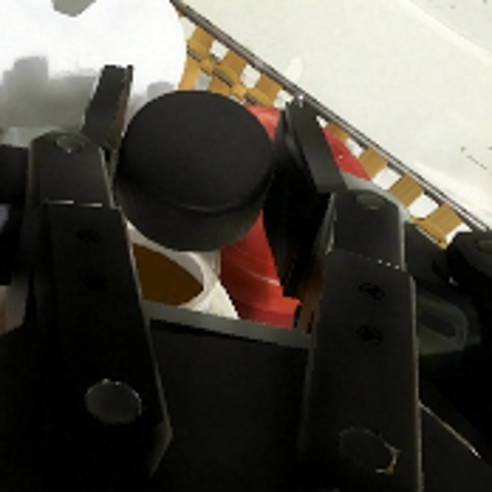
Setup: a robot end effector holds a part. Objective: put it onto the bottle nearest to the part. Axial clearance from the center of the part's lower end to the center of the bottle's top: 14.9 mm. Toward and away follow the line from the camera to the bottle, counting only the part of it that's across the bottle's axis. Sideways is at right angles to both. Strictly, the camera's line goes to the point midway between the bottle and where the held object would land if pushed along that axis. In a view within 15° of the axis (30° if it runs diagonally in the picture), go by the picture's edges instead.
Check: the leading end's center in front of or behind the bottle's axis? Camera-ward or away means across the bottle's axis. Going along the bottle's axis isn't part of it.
behind
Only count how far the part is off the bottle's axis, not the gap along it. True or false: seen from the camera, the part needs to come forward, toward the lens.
True
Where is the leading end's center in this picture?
[189, 186]
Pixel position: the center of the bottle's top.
[159, 252]
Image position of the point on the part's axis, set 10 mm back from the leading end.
[198, 156]
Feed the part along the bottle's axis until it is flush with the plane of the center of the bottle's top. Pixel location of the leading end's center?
[169, 225]
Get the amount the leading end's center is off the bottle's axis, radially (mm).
6.8
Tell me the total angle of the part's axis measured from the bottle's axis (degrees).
6
